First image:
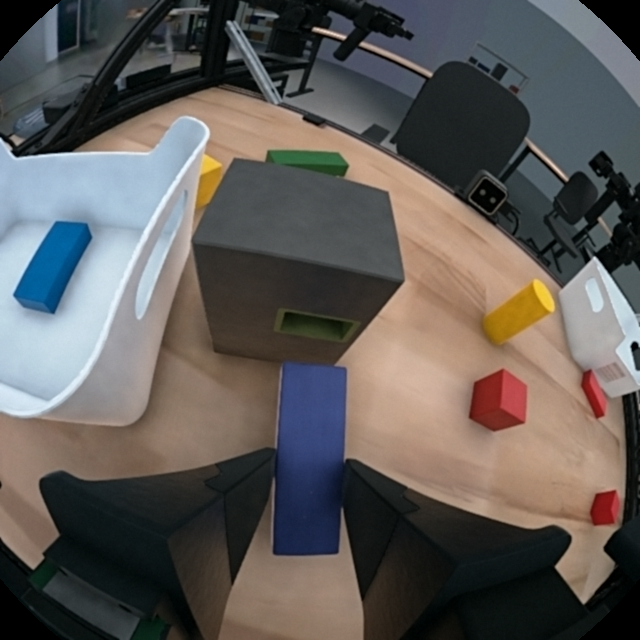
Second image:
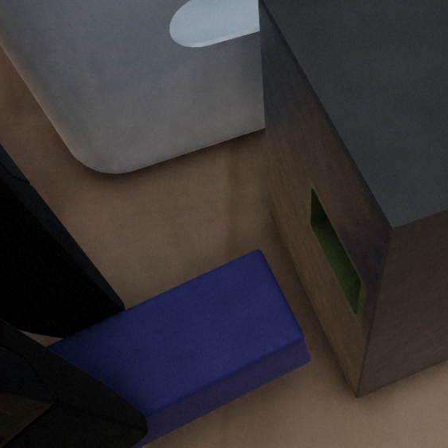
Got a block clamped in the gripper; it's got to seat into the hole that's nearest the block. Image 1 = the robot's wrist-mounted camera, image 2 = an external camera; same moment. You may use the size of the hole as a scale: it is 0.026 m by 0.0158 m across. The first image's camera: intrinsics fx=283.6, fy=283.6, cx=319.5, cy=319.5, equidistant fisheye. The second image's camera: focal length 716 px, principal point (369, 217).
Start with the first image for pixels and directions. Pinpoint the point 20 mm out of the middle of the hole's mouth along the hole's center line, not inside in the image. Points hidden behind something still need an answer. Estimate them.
(312, 376)
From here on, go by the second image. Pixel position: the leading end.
(286, 303)
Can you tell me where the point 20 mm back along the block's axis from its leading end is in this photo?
(204, 343)
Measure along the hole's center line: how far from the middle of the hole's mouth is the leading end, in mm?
12.2 mm
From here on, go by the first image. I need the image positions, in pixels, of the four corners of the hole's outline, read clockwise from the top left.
(285, 311), (354, 322), (341, 340), (279, 330)
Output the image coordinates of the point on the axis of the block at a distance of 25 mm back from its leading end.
(309, 429)
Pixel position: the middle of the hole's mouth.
(315, 327)
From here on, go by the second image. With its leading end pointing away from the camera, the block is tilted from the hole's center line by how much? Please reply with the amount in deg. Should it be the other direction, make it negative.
-6.2
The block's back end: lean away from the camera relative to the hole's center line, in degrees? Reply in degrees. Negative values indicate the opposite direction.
+6.2
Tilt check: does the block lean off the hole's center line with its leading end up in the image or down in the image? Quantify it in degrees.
5.6 degrees up
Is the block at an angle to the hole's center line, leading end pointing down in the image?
No
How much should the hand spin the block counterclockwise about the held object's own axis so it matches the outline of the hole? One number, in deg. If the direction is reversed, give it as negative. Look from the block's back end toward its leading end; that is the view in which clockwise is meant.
-2.5
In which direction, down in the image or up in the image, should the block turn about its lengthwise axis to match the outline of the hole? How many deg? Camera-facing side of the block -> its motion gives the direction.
2.5 degrees down
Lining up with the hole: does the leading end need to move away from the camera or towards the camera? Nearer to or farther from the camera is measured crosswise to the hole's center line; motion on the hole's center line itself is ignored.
Towards
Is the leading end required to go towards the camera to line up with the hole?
Yes
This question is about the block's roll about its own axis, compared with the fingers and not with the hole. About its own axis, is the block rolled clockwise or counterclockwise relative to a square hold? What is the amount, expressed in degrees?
8.5 degrees clockwise
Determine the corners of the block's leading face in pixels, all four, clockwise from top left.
(259, 245), (305, 335), (314, 361), (271, 276)
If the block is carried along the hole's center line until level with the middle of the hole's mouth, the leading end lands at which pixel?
(335, 285)
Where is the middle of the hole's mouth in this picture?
(333, 251)
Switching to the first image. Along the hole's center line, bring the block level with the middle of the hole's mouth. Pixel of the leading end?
(314, 340)
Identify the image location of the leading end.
(312, 367)
